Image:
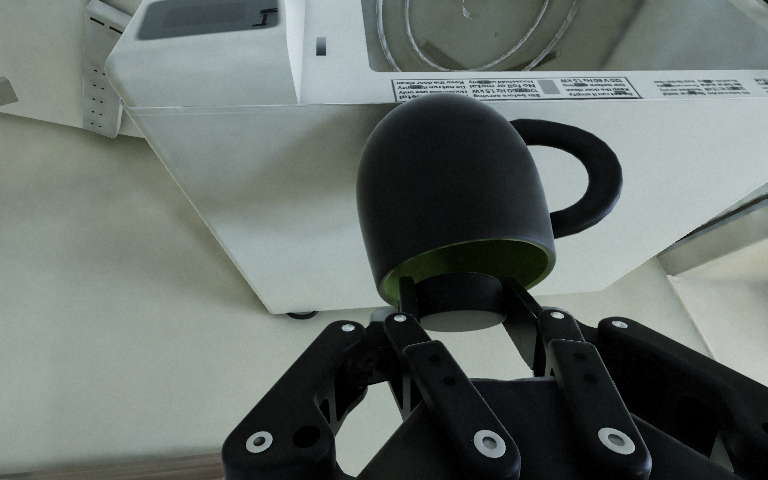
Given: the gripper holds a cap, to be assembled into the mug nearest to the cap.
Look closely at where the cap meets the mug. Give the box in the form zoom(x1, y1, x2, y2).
zoom(270, 70, 640, 440)
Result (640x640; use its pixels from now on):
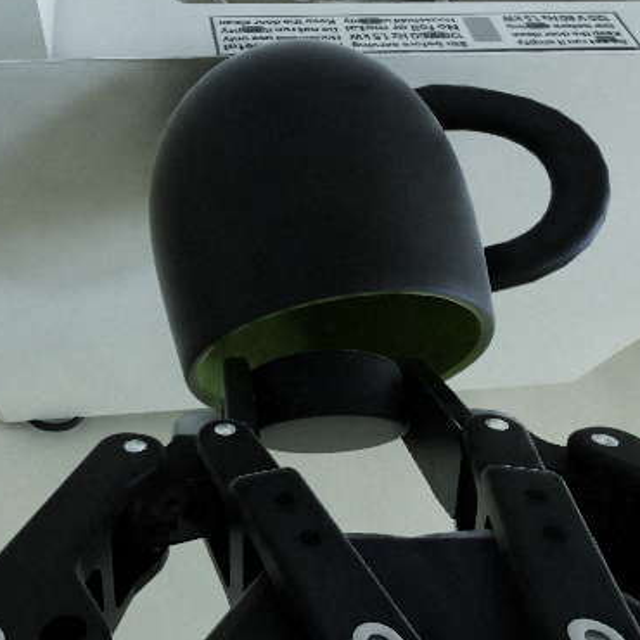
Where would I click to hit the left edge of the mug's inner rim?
(200, 393)
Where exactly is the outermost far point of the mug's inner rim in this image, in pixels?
(343, 411)
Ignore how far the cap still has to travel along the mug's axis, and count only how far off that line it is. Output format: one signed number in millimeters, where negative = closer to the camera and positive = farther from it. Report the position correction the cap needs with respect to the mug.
8.2
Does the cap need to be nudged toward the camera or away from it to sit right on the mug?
Away from it
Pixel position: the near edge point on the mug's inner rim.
(322, 302)
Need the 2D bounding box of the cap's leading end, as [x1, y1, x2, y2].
[244, 346, 398, 399]
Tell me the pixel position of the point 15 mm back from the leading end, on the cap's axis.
(325, 429)
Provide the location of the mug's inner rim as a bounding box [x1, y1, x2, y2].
[196, 295, 482, 416]
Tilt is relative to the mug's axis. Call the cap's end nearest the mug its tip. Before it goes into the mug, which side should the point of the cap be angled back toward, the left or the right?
It should be angled back toward the left.
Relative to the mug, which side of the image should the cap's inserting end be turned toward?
Left
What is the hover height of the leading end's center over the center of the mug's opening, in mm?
4.9 mm
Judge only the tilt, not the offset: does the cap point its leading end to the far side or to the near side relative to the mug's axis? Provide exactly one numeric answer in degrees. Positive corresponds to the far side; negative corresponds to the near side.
-2
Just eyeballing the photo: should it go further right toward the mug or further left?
It should go further right.
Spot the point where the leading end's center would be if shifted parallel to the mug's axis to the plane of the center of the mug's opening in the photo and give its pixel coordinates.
(316, 360)
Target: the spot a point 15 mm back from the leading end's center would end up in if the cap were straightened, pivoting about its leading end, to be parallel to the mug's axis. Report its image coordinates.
(331, 427)
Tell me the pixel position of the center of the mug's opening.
(335, 367)
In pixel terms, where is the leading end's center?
(320, 376)
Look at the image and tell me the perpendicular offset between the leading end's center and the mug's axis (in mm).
9.5 mm
